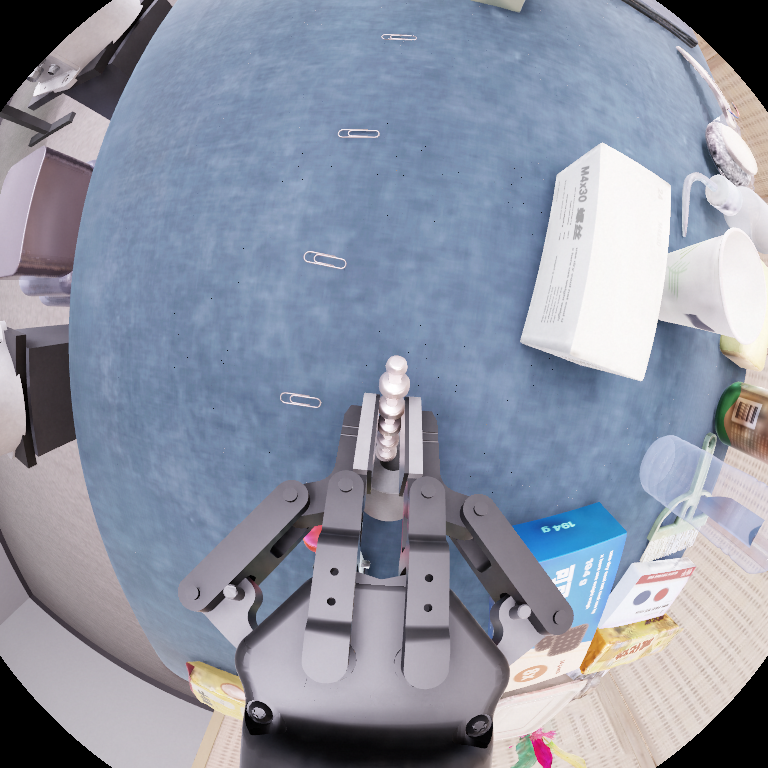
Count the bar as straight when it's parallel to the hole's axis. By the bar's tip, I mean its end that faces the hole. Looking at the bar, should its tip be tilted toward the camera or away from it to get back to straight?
toward
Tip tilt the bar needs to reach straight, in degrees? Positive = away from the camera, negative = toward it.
-12°
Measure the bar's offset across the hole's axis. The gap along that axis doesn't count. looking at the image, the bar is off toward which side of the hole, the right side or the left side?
the left side
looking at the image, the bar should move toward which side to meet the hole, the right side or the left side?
the right side
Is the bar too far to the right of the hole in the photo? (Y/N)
N
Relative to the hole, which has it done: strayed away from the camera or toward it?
away
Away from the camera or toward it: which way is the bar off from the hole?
away
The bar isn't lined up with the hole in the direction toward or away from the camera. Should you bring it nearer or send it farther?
Nearer
